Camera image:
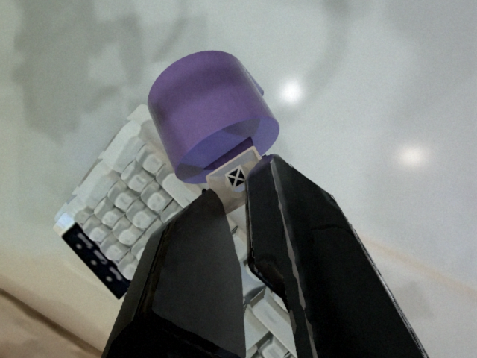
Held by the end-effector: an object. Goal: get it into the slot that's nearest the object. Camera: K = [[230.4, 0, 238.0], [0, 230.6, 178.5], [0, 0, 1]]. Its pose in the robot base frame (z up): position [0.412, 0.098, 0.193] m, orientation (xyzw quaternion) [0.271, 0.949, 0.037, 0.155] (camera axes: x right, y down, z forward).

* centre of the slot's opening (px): (230, 155)
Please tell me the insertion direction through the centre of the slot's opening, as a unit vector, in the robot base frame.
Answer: [0.01, -0.96, -0.29]
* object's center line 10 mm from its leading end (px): (243, 185)
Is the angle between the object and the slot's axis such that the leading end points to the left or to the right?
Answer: right
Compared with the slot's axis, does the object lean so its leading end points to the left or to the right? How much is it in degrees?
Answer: right, 2°
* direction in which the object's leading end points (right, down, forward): [-0.40, -0.86, 0.32]
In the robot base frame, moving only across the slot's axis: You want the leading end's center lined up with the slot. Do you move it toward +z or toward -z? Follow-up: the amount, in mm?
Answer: -z, 3 mm
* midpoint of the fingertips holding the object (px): (238, 178)
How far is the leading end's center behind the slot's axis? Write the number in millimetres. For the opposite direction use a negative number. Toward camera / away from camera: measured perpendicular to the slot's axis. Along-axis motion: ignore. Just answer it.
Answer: -3
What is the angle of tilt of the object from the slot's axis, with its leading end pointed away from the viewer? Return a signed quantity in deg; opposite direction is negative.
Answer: 2
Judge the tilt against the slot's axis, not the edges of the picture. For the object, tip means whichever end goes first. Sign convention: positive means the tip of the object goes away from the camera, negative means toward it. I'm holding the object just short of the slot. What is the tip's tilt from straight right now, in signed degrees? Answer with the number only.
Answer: 2
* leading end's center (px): (233, 163)
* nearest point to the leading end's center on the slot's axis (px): (235, 165)
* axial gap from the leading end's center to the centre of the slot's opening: 5 mm
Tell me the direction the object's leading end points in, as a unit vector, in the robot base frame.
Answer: [-0.01, -0.95, -0.32]
